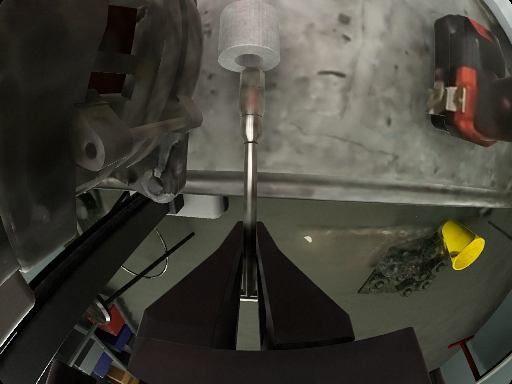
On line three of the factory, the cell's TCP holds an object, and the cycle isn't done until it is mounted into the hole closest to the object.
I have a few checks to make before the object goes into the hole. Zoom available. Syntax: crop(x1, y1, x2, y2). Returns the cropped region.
crop(180, 30, 320, 170)
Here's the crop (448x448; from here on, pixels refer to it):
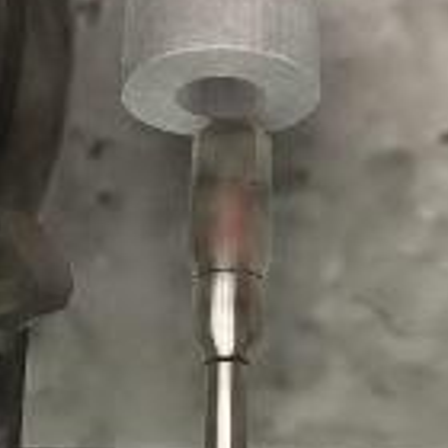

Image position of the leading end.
[231, 139]

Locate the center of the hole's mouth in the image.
[220, 98]

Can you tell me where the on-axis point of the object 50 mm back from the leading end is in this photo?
[226, 390]

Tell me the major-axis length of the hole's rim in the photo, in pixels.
93 px

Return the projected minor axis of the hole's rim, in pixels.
41 px

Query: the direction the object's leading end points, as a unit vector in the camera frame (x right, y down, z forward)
[0.01, -1.00, 0.03]

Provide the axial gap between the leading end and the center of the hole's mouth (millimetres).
2 mm

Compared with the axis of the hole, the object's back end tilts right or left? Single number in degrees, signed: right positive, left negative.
-1

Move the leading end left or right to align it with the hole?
left

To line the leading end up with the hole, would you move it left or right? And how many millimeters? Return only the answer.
left, 2 mm

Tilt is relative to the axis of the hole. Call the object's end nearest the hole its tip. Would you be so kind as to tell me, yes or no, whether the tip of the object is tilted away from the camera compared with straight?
Yes

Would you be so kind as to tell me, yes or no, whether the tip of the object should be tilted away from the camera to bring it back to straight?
No

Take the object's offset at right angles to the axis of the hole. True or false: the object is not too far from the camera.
False

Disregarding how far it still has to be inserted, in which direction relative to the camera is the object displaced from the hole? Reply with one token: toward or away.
away

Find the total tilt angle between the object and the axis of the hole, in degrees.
8 degrees
